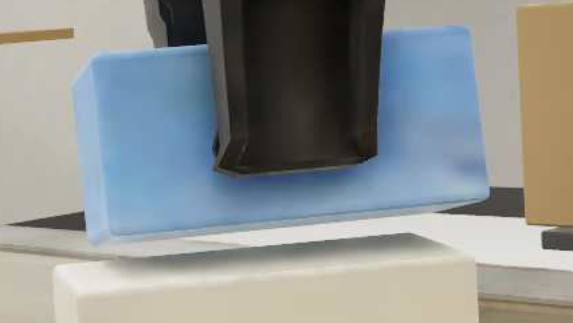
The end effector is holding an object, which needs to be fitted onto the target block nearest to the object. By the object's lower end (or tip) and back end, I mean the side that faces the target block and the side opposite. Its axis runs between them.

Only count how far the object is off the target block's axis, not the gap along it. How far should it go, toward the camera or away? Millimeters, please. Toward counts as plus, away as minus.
+6.2 mm
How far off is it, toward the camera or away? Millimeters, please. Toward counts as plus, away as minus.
-6.2 mm
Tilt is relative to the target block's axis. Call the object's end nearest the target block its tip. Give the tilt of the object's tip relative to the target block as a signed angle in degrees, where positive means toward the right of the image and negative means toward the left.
+3°
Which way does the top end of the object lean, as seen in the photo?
Left
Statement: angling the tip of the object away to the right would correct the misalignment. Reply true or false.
false
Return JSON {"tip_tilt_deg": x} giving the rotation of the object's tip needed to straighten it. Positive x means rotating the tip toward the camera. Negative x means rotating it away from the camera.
{"tip_tilt_deg": -10}
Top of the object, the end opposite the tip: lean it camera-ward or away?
Camera-ward
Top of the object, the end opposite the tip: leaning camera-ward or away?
Away
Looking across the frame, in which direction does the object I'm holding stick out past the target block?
To the right.
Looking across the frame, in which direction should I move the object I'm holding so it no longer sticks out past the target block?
To the left.
